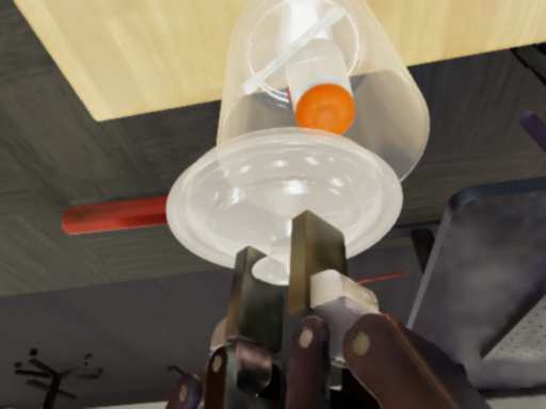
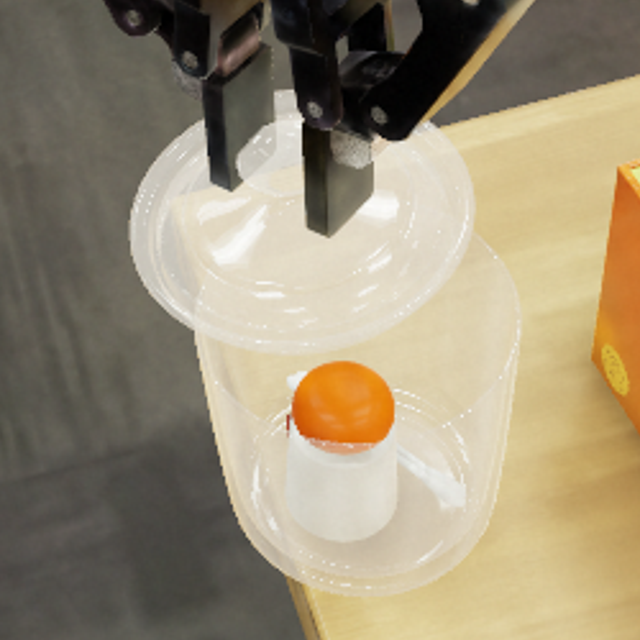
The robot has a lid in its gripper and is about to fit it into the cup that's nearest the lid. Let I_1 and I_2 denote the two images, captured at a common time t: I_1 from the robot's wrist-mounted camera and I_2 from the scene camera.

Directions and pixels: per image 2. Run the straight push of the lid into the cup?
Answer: Not yet. Tilt the lid's back end 3.6° right, pivoting on its leading end. Shift the lid 13.2 mm right and 16.2 mm to the near side. Then slide it straight in.
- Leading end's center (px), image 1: (283, 200)
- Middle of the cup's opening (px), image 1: (321, 153)
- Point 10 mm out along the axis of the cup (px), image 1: (324, 170)
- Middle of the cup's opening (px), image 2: (354, 313)
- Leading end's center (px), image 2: (301, 235)
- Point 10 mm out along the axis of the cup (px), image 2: (353, 290)
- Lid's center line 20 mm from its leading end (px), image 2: (293, 187)
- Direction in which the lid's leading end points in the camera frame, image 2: [0.24, 0.63, 0.74]
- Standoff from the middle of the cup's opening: 15.8 mm
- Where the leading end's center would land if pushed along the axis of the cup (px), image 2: (304, 271)
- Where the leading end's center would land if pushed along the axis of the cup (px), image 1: (280, 173)

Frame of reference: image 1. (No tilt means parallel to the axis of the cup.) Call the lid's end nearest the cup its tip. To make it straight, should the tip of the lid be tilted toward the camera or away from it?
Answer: The tip should be tilted 3.6° away from the camera.

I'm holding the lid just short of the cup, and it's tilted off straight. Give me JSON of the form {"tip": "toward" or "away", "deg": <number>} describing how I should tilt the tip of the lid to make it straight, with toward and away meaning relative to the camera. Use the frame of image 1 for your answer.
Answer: {"tip": "away", "deg": 3.6}
